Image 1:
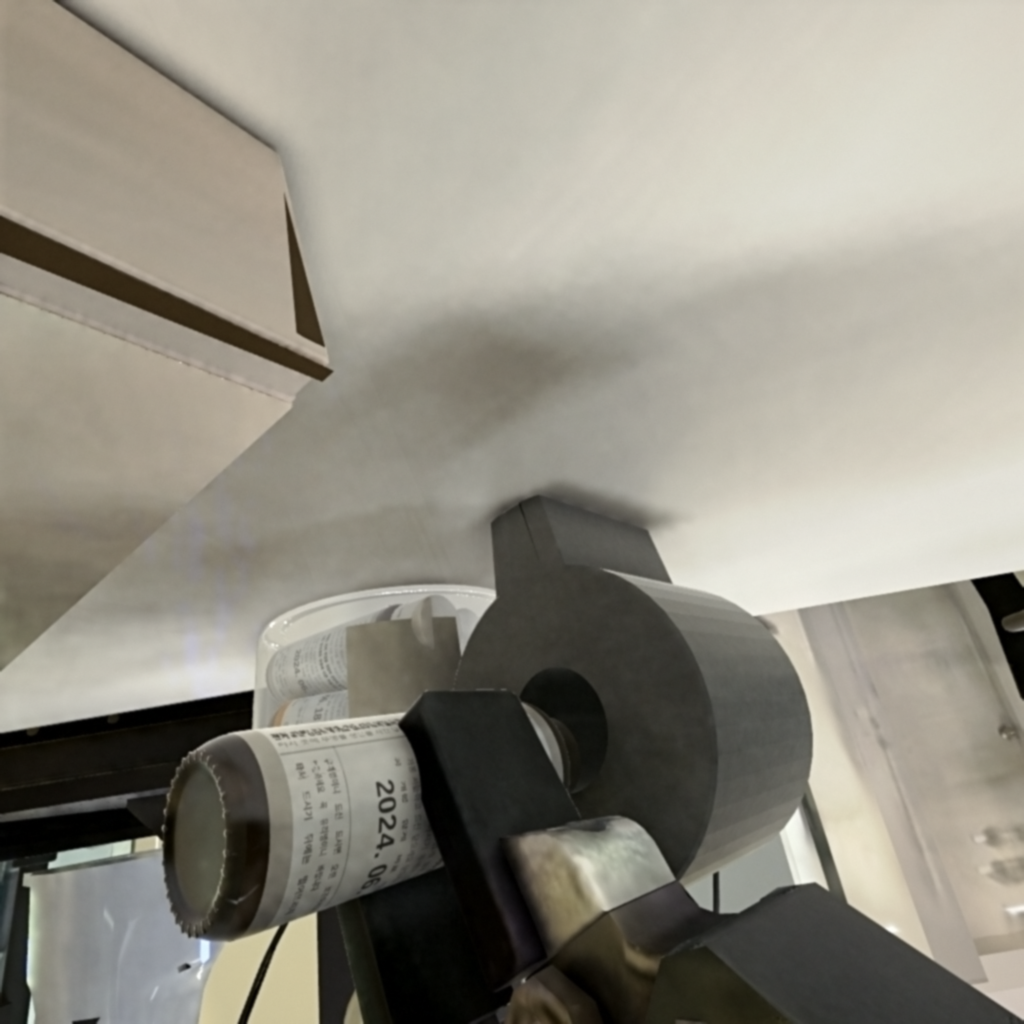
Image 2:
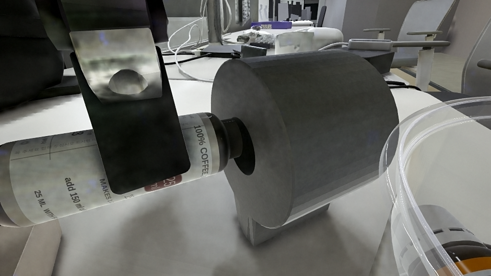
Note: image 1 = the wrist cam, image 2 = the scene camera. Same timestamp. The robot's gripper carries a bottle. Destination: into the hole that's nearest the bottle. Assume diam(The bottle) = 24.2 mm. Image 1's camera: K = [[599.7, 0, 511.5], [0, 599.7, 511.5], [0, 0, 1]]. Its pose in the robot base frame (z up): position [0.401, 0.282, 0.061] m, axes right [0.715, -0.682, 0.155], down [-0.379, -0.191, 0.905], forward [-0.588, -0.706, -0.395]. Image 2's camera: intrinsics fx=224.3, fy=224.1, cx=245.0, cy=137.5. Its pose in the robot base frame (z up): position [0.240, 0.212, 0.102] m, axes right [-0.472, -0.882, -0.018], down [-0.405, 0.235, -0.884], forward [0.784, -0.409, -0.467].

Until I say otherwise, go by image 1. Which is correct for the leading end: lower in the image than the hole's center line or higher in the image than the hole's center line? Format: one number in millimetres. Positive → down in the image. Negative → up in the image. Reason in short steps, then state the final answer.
Leading end at (549, 757), hole at (558, 728)
Gap along the axis ≈ 3.3 mm
Pushed straight in, it lands at (559, 756)
Its miss has a component of 27.7 px down in the image
Scale that way ≈ 5.04 px/mm
Offset = 27.7 / 5.04 = 5.5 mm
So: 5.5

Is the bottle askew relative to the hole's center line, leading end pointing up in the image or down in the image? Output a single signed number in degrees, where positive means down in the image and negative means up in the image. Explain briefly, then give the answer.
Leading end at (549, 757)
50 mm back along its center line: (336, 806)
If it were straight, that would be at (335, 790)
The difference has a component of 16.1 px down in the image
At about 7.41 px/mm, that's 16.1 / 7.41 = 2.2 mm
Its rear end leans asin(2.2 / 50) = 3° that way, so its leading end points up in the image
So: -3
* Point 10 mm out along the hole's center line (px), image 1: (527, 731)
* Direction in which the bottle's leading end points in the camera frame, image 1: [0.67, 0.15, 0.72]
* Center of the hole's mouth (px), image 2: (240, 146)
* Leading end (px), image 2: (233, 137)
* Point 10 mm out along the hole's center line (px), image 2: (218, 152)
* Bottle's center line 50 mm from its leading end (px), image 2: (88, 169)
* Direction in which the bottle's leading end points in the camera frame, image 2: [0.88, -0.20, 0.43]
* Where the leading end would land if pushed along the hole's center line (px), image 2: (240, 135)

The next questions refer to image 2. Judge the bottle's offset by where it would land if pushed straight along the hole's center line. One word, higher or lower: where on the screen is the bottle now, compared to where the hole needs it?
higher

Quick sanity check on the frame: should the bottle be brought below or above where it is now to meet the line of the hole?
Below
